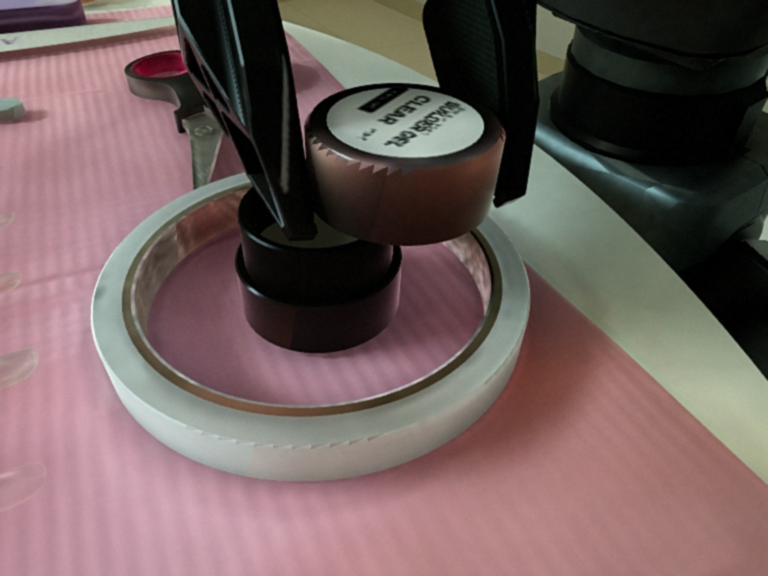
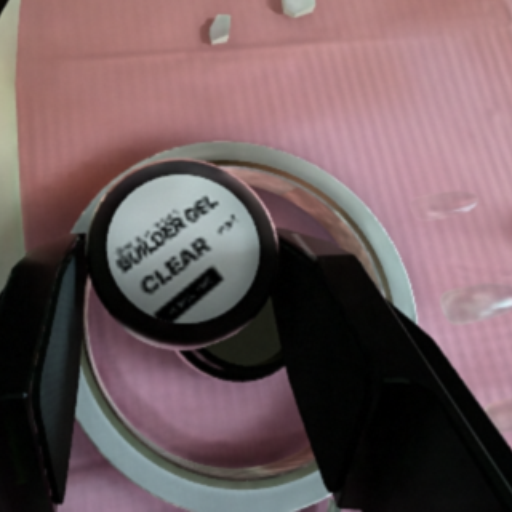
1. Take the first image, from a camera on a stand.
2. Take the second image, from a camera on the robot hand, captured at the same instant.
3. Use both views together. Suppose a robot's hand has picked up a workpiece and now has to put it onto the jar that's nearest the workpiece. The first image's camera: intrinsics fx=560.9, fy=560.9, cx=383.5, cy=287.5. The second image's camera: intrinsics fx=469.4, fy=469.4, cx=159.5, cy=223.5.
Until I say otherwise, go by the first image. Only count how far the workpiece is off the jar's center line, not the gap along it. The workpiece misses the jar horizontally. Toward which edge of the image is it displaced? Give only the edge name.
right
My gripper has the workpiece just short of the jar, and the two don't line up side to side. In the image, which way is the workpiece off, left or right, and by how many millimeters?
Right, 17 mm
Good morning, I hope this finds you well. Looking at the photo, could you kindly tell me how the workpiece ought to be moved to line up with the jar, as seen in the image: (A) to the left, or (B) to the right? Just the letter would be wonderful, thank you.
A
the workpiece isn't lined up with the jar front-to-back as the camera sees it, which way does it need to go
back, away from the camera
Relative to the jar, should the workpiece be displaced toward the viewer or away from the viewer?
Away from the viewer
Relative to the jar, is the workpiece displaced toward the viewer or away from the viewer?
Toward the viewer
